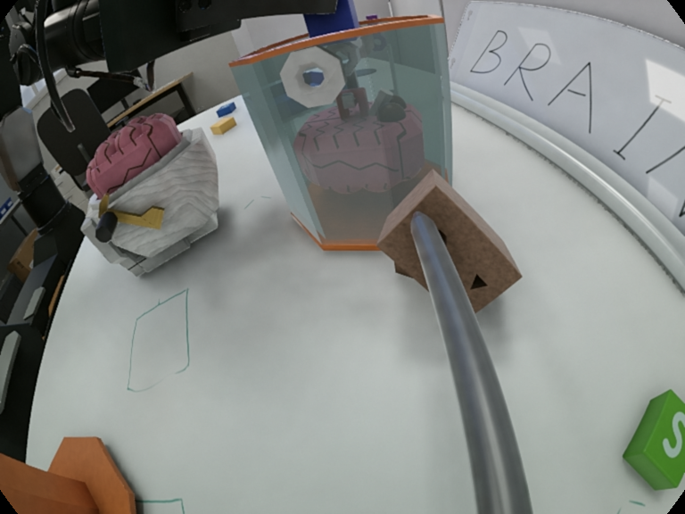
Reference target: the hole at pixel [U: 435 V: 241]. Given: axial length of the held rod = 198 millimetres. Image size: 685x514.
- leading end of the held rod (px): [417, 214]
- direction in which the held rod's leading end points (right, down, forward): [0.04, -0.56, 0.83]
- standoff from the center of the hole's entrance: 1 mm
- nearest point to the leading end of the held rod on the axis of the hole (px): [435, 241]
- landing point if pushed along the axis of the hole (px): [417, 213]
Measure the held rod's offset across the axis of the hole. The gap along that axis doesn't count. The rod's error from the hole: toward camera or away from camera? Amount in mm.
Toward camera, 8 mm.
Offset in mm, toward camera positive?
8 mm
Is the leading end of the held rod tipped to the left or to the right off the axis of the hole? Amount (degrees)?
12.0° left
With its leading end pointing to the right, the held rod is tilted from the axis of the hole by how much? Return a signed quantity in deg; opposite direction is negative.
-12.0
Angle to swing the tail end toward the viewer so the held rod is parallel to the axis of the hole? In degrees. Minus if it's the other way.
8.3
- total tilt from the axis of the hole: 14.6°
